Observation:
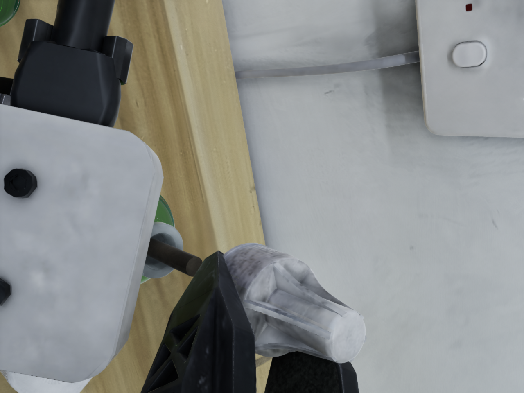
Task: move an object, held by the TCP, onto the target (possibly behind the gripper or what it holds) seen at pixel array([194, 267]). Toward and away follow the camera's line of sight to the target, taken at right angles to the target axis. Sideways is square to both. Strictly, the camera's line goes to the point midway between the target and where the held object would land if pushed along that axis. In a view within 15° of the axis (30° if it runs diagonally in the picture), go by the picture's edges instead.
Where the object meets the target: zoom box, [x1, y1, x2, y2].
[160, 180, 360, 380]
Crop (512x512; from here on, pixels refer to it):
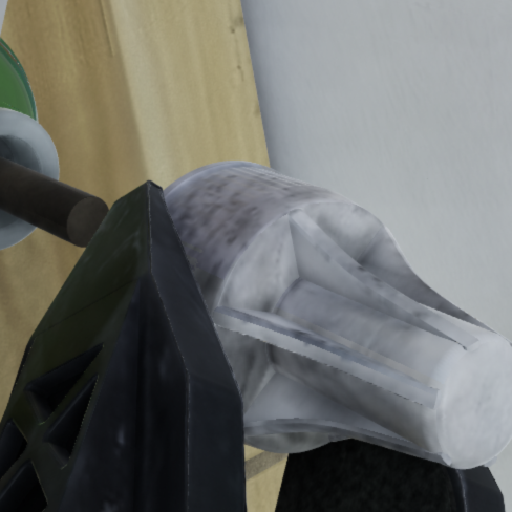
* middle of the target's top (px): (89, 223)
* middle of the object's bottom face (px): (220, 283)
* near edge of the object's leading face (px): (125, 239)
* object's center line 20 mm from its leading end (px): (333, 335)
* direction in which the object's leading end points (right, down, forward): [-0.58, -0.10, 0.81]
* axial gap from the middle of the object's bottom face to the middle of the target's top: 3.15 cm
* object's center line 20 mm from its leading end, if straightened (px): (348, 343)
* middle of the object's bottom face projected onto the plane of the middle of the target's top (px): (64, 212)
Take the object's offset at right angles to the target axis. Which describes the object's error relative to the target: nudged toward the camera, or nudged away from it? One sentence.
It's nudged toward the camera.
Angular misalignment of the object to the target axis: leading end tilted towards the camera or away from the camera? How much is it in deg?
7.1° away
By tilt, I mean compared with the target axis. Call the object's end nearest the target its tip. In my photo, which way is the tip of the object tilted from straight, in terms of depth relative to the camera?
Away from the camera
